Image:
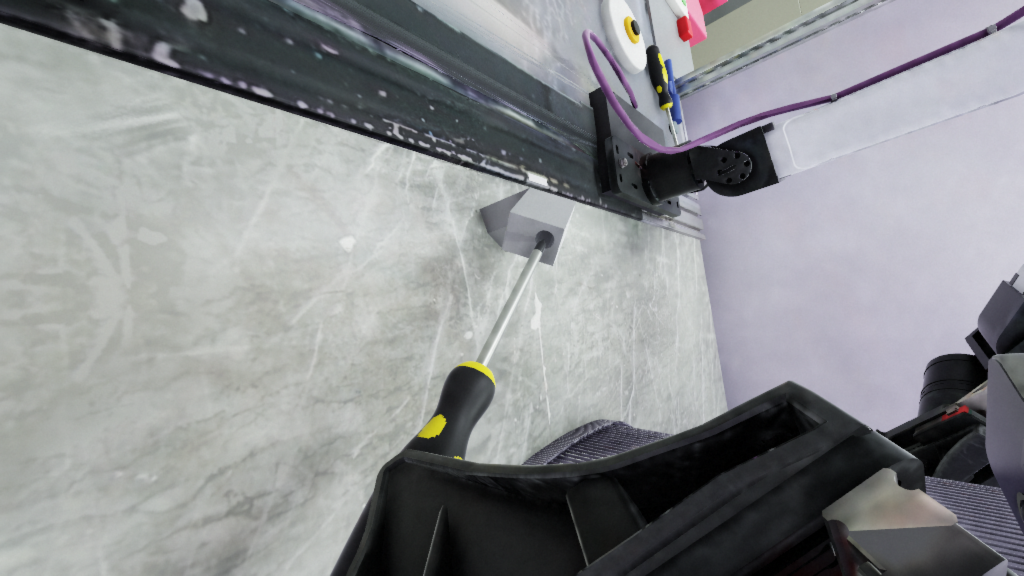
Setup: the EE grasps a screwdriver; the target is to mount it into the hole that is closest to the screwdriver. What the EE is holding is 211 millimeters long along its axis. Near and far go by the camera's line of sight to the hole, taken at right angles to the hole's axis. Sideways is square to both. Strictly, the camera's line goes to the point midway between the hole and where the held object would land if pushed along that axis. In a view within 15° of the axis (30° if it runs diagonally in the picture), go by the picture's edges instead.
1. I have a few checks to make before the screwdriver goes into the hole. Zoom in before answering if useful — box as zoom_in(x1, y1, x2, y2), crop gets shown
zoom_in(490, 190, 590, 290)
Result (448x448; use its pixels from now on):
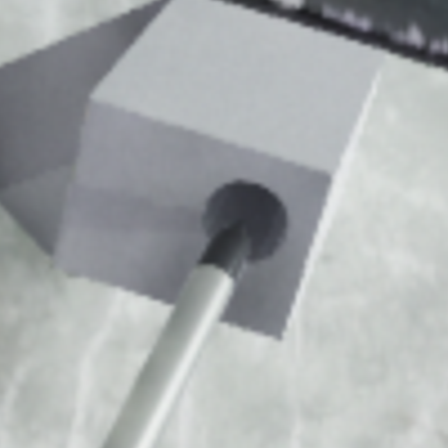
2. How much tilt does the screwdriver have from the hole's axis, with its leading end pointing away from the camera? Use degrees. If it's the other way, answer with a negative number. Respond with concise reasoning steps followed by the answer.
Leading end at (241, 222)
30 mm back along its center line: (173, 359)
If it were straight, that would be at (194, 312)
The difference has a component of 55.3 px further from the camera
At about 7.17 px/mm, that's 55.3 / 7.17 = 7.7 mm
Its tail end leans asin(7.7 / 30) = 15° that way, so its leading end points nearer to the camera
Answer: -15
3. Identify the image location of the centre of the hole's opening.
(245, 222)
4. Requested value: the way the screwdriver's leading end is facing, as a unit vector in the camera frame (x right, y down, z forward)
[0.33, -0.65, 0.68]
